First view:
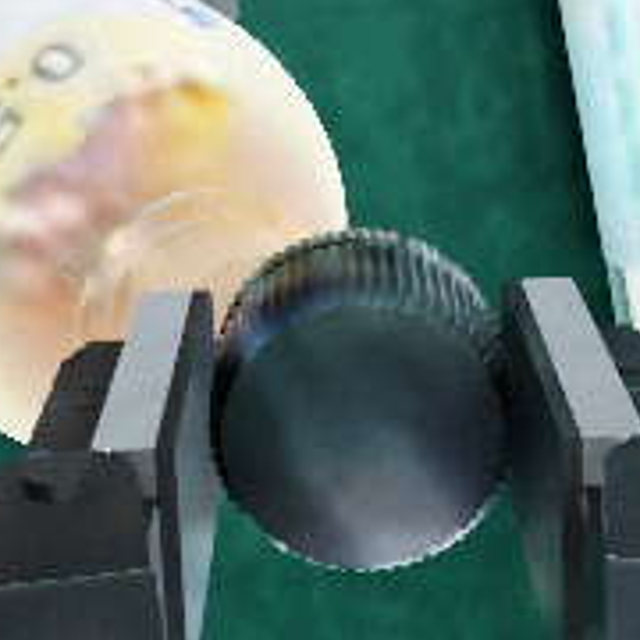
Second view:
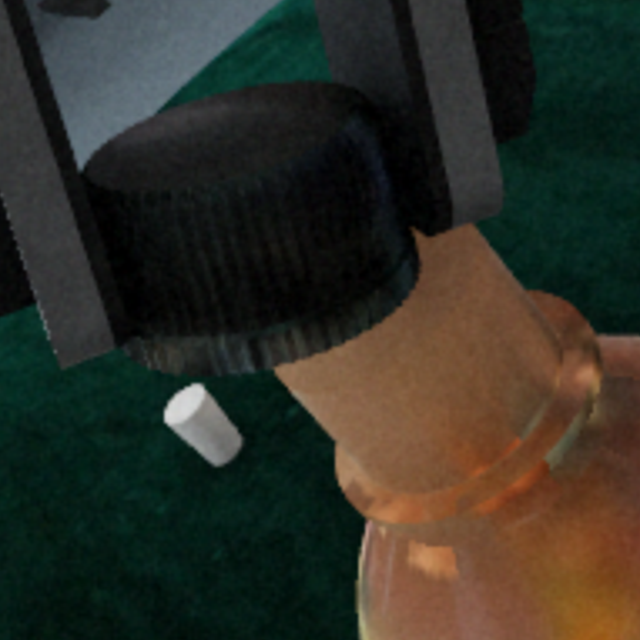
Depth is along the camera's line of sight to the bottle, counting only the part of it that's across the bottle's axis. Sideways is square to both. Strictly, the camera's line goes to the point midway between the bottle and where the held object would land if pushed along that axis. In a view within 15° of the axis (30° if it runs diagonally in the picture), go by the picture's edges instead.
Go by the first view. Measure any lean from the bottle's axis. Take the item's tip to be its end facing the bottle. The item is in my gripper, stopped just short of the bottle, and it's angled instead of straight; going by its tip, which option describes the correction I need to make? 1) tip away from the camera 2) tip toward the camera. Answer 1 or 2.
2
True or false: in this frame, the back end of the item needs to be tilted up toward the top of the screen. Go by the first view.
True
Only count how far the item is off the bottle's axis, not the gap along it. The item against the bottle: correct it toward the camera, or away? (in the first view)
toward the camera
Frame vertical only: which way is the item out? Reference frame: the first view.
Toward the top
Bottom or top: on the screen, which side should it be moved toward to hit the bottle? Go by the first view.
bottom
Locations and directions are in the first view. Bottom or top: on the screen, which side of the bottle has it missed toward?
top
